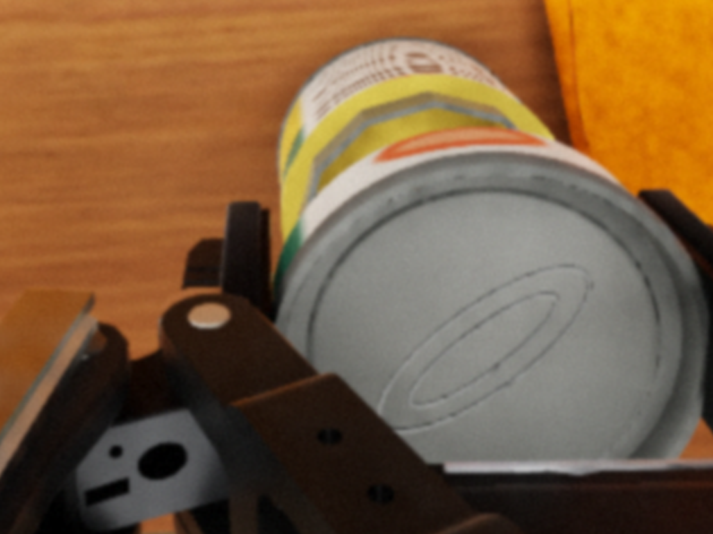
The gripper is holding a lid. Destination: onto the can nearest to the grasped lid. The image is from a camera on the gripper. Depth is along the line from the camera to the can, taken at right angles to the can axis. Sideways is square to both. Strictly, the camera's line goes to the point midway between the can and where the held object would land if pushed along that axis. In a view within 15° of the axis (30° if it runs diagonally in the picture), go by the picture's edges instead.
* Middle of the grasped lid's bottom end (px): [468, 315]
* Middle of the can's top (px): [435, 234]
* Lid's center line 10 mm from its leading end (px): [482, 352]
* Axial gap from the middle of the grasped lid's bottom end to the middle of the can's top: 45 mm
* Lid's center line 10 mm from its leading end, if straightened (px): [482, 346]
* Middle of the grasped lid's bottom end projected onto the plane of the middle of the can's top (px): [423, 213]
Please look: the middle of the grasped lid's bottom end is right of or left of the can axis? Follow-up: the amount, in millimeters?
0 mm
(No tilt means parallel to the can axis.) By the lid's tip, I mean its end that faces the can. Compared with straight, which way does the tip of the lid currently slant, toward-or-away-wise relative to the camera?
Toward the camera
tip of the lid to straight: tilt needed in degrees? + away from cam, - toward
+4°
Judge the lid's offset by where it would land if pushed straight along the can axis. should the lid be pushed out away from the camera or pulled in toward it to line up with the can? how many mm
pushed out away from the camera, 5 mm
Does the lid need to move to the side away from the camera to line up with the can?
Yes
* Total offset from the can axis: 5 mm
